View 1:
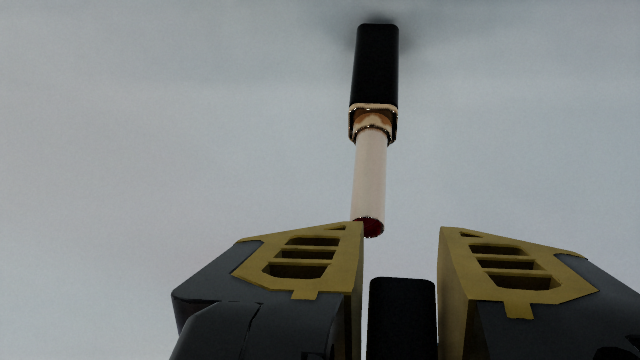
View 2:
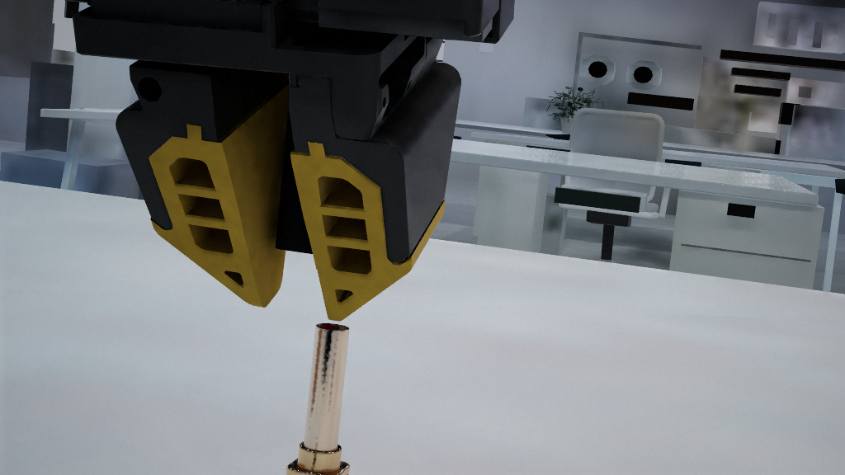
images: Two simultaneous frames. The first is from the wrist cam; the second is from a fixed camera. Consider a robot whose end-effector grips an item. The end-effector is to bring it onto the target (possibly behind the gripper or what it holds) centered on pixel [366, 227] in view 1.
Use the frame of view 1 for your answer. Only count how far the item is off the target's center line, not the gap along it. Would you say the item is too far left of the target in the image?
No

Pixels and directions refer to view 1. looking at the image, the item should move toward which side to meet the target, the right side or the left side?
the left side

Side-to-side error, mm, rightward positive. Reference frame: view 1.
8.8 mm

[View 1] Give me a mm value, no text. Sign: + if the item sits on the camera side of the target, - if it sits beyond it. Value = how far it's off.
0.6

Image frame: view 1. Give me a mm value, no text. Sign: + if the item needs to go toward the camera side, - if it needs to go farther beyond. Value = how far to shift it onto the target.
-0.6
